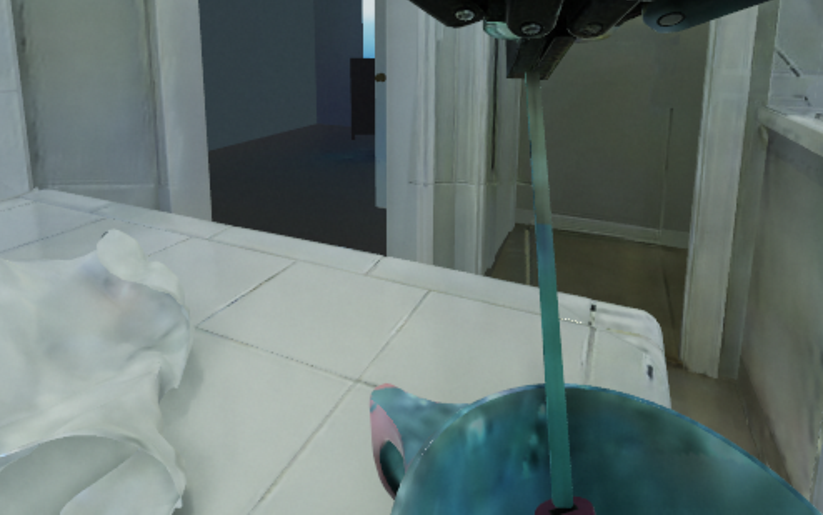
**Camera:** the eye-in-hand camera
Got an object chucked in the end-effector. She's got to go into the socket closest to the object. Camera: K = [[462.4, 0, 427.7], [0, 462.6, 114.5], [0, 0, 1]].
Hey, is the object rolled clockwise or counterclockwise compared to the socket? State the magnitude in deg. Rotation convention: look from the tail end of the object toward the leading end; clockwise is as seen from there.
Can't tell exactly from this view: somewhere between 37° clockwise and 1° counterclockwise. I'd look again from closer, or from another side.

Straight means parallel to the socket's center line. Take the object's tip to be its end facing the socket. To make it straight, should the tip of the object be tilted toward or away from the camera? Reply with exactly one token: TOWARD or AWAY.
AWAY

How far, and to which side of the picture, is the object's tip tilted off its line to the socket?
12° to the left

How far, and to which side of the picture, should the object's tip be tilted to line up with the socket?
12° to the right

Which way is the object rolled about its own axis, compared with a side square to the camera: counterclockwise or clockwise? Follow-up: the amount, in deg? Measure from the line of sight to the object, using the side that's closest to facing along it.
Can't tell exactly from this view: somewhere between 6° counterclockwise and 44° counterclockwise. A closer look or another angle would help.

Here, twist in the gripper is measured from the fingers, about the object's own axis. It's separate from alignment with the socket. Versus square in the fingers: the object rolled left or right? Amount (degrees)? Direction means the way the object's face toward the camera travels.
Unclear from this view: somewhere between 2° left and 35° right. A closer look or another angle would help.

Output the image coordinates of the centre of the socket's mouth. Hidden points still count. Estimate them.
[563, 509]

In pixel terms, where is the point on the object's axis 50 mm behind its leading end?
[546, 281]

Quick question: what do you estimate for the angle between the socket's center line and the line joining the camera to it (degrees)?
68°

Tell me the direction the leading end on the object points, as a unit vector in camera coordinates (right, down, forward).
[-0.03, 0.90, -0.44]

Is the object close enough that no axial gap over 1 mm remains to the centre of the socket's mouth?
Yes

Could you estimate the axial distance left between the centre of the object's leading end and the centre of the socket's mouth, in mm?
0.6 mm

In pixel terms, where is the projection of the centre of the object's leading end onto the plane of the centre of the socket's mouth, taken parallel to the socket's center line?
[564, 510]
